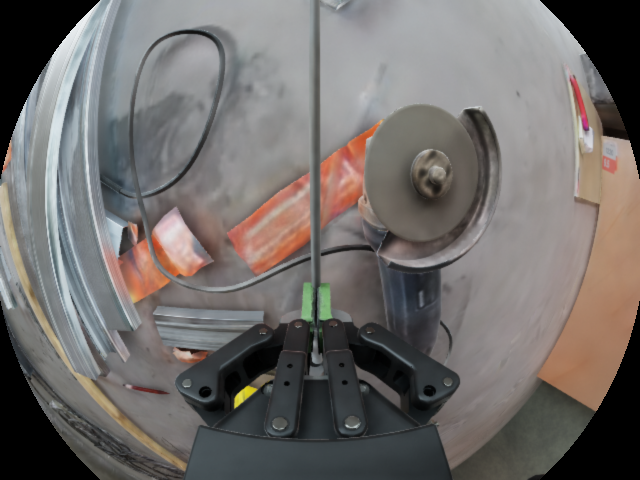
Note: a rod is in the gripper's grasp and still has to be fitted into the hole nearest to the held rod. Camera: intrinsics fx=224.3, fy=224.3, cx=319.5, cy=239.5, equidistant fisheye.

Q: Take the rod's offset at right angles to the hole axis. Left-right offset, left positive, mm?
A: -2 mm
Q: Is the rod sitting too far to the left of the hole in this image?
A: No
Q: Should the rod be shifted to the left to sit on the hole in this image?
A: Yes
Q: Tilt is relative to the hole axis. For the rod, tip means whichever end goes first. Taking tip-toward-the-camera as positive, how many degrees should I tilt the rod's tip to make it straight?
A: 6.9 degrees
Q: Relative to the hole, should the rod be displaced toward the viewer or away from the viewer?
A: Away from the viewer
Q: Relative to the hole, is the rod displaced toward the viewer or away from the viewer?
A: Toward the viewer
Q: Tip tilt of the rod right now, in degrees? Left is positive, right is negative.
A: -2.9°
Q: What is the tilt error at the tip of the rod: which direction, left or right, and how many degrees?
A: Right, 2.9°
